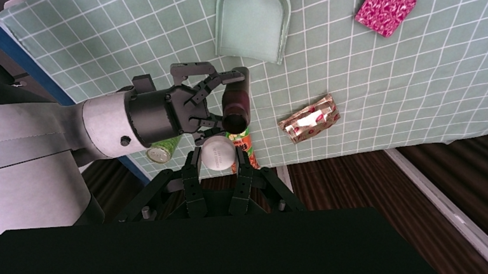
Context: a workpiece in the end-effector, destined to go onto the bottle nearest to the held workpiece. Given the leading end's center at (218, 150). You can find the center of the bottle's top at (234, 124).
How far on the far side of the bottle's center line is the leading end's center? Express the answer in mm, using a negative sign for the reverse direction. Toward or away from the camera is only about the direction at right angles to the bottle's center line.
19.9
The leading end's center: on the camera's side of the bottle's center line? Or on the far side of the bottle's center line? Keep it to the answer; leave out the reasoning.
Far side
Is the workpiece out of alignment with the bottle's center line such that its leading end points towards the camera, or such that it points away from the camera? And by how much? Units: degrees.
12° away
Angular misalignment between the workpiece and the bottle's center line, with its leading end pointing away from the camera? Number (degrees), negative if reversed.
12
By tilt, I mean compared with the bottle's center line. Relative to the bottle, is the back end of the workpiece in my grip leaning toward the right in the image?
Yes
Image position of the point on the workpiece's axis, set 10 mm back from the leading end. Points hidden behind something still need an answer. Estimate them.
(218, 154)
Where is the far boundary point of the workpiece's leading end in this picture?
(217, 163)
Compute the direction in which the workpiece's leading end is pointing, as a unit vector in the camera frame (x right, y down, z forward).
[-0.12, -0.46, 0.88]
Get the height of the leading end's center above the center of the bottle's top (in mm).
33.6
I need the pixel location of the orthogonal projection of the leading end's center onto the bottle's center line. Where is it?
(232, 140)
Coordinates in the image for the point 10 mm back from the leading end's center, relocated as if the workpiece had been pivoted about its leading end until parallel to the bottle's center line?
(217, 155)
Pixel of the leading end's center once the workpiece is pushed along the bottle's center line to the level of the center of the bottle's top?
(222, 134)
